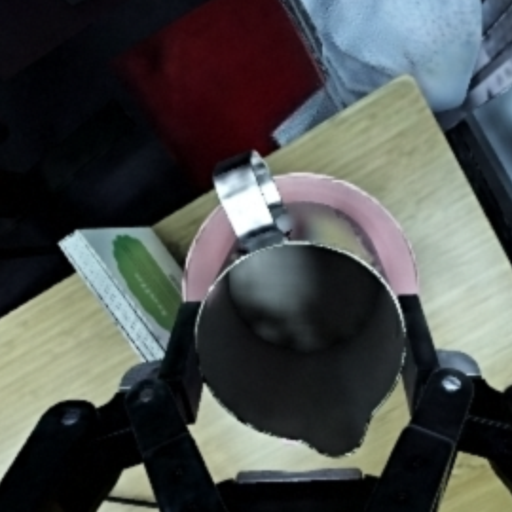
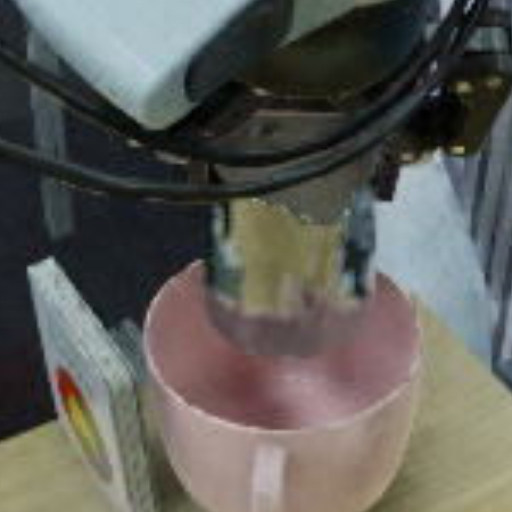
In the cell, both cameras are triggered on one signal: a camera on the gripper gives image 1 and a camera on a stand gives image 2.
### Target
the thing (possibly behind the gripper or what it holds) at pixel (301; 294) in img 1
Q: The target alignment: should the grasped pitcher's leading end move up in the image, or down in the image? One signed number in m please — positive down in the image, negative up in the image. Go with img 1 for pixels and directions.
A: 0.0093
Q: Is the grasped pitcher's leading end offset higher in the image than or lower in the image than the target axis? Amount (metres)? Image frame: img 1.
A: Higher, 0.0093 m
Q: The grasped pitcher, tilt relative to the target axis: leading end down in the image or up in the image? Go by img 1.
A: Up
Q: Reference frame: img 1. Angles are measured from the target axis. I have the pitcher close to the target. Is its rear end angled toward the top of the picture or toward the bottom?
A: Bottom
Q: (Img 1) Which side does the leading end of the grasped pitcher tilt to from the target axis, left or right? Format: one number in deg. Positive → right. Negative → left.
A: -1
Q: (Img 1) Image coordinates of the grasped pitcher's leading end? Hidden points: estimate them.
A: x=304, y=280
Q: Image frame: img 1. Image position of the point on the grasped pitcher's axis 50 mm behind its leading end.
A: x=302, y=313
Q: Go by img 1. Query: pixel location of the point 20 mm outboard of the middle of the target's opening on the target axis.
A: x=300, y=301
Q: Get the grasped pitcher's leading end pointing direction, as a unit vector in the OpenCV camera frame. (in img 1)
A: [-0.01, -0.28, 0.96]
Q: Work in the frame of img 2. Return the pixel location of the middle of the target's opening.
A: x=283, y=327
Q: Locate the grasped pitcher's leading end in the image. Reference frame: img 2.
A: x=287, y=291
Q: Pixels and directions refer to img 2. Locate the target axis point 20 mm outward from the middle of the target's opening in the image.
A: x=283, y=293
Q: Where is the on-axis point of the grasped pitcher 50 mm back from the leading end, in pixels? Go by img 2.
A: x=290, y=209
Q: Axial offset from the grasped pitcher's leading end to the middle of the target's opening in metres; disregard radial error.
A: 0.0131 m
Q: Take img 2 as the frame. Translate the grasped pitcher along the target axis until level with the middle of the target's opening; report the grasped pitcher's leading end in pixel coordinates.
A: x=287, y=313
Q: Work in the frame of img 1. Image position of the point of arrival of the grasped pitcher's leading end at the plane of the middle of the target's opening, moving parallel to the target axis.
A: x=304, y=277
